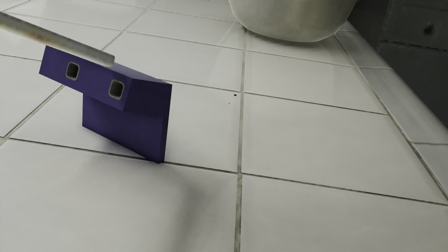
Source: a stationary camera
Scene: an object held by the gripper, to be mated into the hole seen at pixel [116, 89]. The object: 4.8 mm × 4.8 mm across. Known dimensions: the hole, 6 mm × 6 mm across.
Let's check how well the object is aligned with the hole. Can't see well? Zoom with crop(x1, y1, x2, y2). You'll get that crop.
crop(30, 0, 170, 140)
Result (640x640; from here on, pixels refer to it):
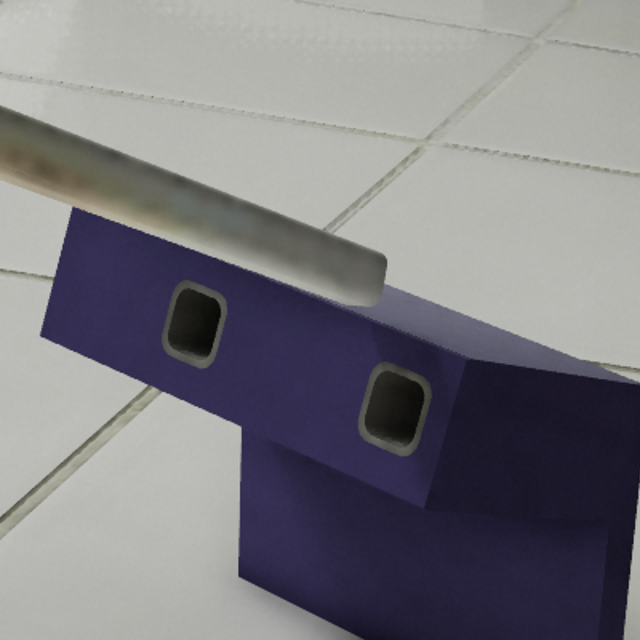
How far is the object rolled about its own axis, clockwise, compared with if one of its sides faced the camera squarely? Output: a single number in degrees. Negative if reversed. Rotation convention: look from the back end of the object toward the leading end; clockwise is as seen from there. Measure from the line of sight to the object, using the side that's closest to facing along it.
-13
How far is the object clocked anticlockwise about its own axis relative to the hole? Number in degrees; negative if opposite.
13
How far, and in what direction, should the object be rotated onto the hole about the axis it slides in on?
13 degrees clockwise
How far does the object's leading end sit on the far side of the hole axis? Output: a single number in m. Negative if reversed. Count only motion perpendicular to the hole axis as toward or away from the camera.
0.0031
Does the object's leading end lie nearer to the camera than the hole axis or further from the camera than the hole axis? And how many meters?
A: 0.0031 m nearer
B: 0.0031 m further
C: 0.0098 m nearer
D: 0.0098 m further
B
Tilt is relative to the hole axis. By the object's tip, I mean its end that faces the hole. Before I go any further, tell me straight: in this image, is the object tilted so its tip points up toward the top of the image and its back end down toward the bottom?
No
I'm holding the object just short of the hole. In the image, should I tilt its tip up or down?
Up
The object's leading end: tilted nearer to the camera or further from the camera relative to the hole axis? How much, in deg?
further, 1 degree
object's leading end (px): [363, 278]
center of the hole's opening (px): [394, 409]
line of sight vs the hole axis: 42 degrees
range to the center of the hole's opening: 19.1 cm
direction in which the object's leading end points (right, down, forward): [0.44, 0.12, 0.89]
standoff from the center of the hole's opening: 0.0027 m
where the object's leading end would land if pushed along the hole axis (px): [384, 282]
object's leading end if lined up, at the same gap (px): [373, 406]
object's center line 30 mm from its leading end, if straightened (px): [82, 224]
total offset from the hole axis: 0.0112 m
